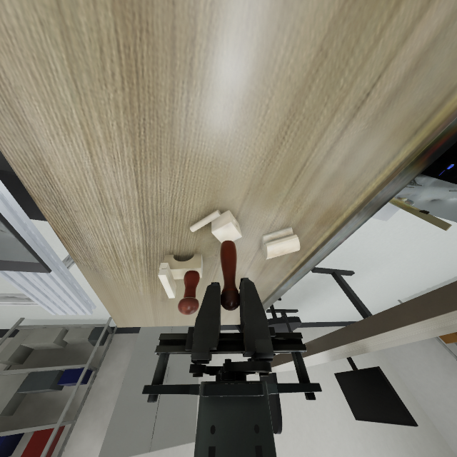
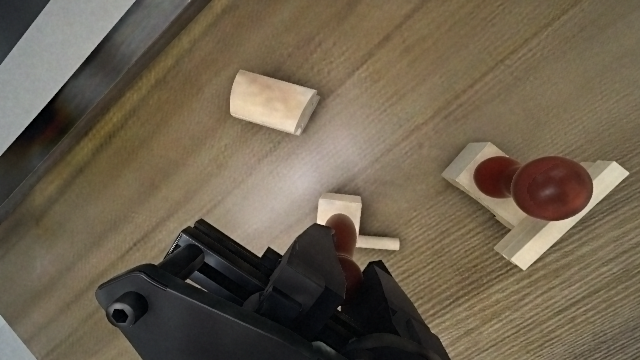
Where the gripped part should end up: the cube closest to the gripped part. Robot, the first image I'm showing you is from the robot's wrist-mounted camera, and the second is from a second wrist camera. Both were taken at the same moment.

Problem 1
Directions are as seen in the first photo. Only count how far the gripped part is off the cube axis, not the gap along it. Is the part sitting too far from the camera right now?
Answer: Yes
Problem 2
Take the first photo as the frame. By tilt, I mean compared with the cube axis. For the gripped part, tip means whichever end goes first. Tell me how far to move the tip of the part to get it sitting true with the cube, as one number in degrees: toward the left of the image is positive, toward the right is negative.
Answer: 3.5°
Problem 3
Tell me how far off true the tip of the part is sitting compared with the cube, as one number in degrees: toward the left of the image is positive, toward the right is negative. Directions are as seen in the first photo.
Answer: -3.5°
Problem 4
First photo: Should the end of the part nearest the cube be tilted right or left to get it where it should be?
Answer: left
